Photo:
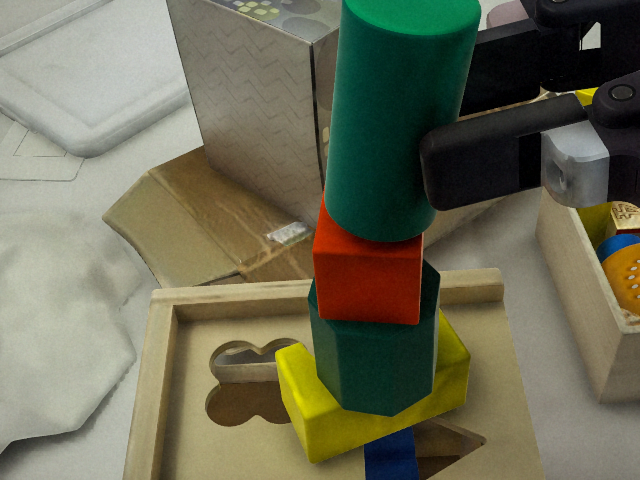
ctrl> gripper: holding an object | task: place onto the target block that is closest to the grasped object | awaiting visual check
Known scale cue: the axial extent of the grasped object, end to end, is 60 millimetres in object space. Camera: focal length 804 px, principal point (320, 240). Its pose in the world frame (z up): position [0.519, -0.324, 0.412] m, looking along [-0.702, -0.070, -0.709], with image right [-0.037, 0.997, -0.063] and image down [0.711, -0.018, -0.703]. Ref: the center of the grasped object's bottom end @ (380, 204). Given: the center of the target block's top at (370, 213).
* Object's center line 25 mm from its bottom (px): (391, 129)
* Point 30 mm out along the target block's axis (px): (368, 125)
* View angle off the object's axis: 49°
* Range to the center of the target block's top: 22.0 cm
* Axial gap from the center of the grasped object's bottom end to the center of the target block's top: 3 mm
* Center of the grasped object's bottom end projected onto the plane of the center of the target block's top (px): (380, 211)
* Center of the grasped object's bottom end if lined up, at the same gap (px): (370, 206)
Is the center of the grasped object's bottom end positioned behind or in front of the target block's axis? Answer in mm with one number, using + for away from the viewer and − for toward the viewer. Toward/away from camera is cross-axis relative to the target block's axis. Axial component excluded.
1
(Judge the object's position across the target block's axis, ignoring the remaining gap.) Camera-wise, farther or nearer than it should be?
Farther
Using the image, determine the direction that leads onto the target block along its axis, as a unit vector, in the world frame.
[0.00, 0.00, -1.00]
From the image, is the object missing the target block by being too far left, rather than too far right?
No
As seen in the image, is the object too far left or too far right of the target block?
Too far right
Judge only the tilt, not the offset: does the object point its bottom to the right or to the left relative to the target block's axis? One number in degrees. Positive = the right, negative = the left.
-7
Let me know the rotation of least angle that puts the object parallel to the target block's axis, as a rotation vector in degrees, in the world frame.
[7, 1, 0]
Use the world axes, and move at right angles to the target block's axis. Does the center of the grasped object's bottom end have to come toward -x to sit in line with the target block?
No
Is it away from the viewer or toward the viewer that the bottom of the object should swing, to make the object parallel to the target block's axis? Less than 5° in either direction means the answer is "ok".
ok
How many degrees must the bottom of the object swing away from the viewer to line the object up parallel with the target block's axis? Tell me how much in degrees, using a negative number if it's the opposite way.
1
